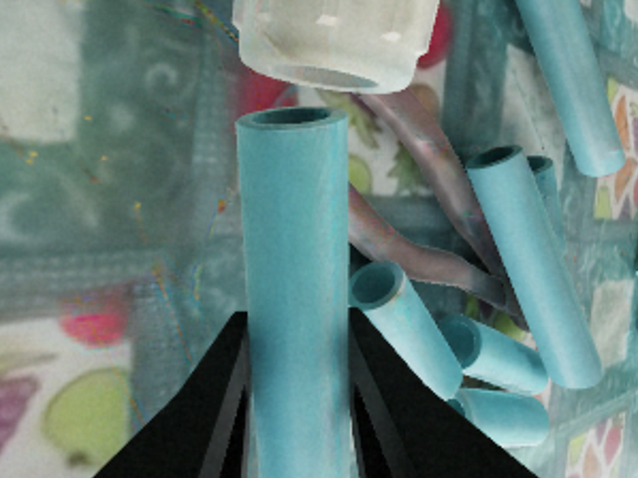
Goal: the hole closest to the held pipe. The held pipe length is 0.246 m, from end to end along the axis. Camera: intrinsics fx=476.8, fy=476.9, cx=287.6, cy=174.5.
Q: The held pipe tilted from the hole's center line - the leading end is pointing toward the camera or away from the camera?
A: toward

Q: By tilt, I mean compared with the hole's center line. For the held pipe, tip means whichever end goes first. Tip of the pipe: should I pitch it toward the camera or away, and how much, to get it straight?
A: Away, 13°

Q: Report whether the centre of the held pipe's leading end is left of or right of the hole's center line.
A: left

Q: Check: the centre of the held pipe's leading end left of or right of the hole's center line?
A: left

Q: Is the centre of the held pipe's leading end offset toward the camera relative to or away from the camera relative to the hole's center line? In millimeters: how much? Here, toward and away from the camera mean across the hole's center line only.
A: Unclear from this view: probably between 18 mm toward and 6 mm toward. I'd look again from closer, or from another side.
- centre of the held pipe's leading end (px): (291, 112)
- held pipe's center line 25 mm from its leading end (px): (295, 236)
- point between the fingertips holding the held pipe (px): (297, 330)
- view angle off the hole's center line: 81 degrees
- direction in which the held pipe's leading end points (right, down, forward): [-0.03, -0.96, -0.28]
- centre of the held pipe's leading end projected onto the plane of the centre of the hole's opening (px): (299, 66)
